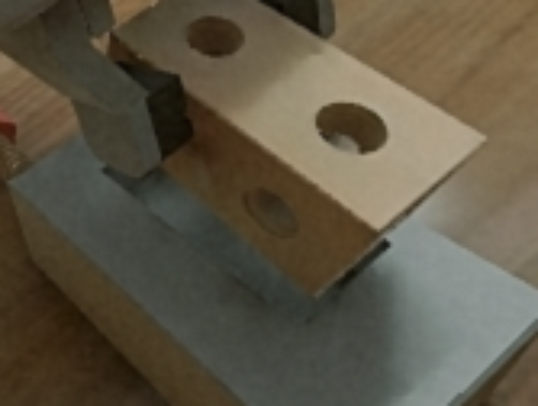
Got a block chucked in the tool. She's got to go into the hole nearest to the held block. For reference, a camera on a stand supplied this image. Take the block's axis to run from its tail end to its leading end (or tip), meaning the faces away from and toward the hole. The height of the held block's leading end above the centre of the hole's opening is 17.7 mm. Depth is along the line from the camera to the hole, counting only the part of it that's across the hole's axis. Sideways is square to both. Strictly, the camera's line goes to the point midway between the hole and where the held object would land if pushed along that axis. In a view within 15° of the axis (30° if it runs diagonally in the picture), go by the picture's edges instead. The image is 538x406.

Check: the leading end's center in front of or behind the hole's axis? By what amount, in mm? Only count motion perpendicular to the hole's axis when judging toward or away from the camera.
in front, 1.2 mm

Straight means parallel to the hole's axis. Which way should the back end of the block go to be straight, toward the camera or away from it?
Away from the camera, by 7°.

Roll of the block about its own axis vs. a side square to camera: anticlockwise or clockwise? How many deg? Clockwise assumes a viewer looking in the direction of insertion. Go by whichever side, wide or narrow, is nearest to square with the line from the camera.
clockwise, 21 degrees

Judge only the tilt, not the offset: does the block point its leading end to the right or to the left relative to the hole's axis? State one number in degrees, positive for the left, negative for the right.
+11

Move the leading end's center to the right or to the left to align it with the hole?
left

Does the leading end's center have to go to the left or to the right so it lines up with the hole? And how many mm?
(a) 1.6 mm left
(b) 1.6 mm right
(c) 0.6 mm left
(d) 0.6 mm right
a
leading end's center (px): (238, 161)
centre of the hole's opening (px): (228, 202)
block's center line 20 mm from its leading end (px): (263, 109)
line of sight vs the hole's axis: 37 degrees
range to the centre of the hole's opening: 17.4 cm
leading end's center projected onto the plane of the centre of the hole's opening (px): (235, 206)
